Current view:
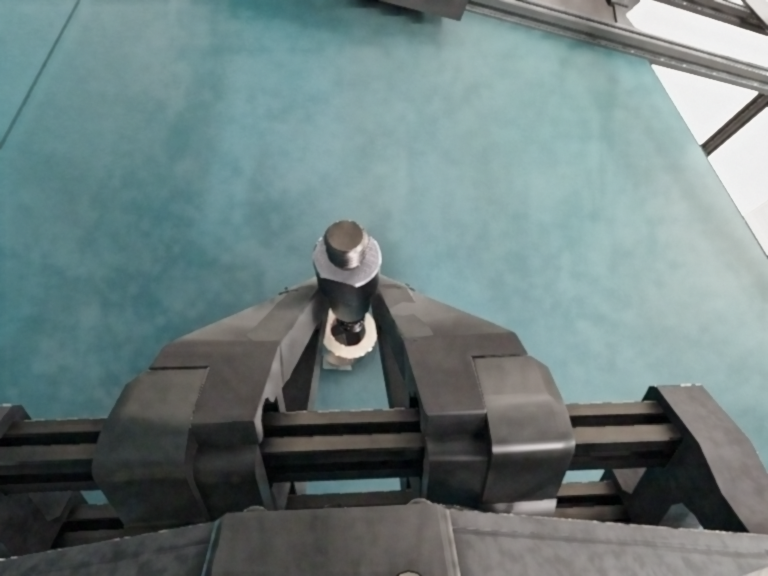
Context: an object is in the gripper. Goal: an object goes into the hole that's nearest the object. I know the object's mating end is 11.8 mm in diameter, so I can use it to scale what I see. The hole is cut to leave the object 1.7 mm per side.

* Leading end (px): (351, 320)
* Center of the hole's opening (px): (348, 329)
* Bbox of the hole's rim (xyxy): [330, 313, 365, 346]
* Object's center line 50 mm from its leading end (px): (347, 264)
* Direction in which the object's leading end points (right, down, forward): [-0.05, 0.41, 0.91]
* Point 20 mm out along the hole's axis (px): (358, 307)
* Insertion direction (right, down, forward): [-0.26, 0.50, 0.83]
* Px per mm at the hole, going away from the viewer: 2.1
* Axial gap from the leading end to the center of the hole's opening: 8.4 mm
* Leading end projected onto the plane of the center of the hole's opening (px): (347, 329)

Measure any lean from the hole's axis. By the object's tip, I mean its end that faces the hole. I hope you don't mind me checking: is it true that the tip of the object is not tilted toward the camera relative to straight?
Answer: Yes

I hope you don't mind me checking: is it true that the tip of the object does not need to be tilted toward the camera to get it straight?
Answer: No

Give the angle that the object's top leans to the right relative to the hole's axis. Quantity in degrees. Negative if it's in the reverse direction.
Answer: -9

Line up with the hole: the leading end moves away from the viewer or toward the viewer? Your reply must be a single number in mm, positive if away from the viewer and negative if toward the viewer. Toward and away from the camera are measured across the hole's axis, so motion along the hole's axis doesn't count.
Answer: 0.0
